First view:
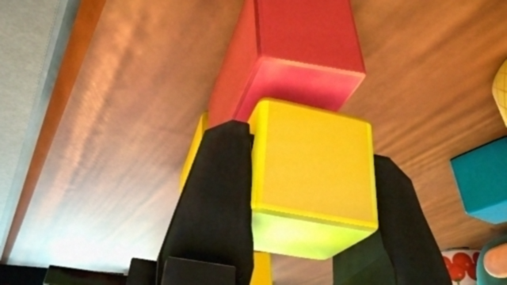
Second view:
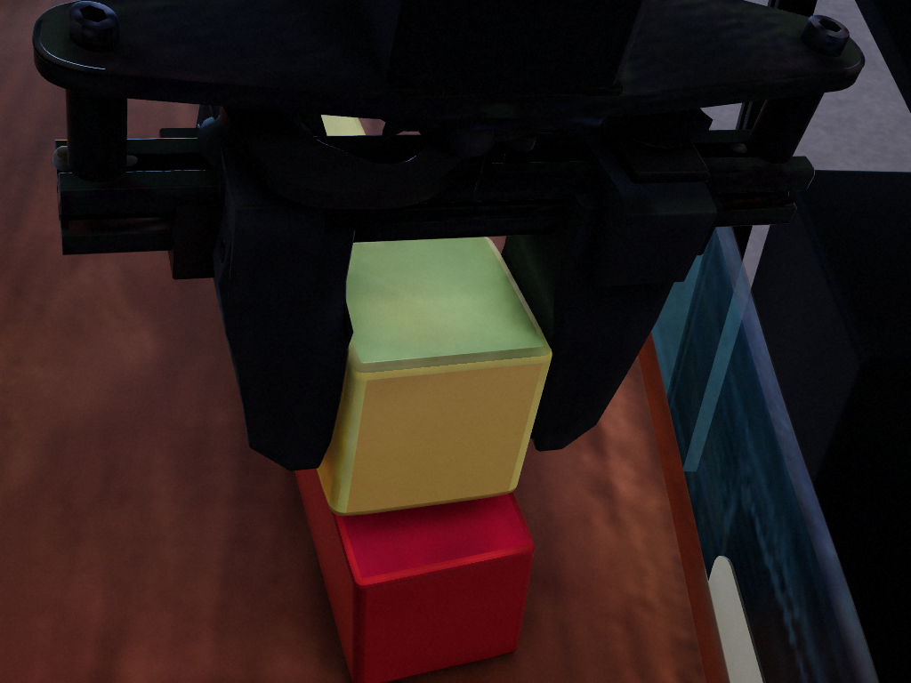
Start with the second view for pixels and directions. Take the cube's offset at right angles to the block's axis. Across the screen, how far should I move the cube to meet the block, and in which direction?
1 mm to the left

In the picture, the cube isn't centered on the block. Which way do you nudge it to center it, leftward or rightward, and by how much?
Leftward, 1 mm

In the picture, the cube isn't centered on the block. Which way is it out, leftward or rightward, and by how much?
Rightward, 1 mm

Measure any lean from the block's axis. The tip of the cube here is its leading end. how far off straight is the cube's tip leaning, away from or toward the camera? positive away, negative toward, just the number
-4°

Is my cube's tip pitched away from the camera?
No.

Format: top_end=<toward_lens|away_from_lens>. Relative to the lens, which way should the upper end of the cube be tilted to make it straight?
top_end=toward_lens

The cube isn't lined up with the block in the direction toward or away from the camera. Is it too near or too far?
Too near

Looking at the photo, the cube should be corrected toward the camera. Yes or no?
No

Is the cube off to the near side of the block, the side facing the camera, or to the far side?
near

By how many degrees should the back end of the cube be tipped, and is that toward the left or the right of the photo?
5°, toward the left.

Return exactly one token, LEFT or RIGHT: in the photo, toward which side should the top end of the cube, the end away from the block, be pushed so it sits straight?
LEFT

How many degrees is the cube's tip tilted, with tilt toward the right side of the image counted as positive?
-5°
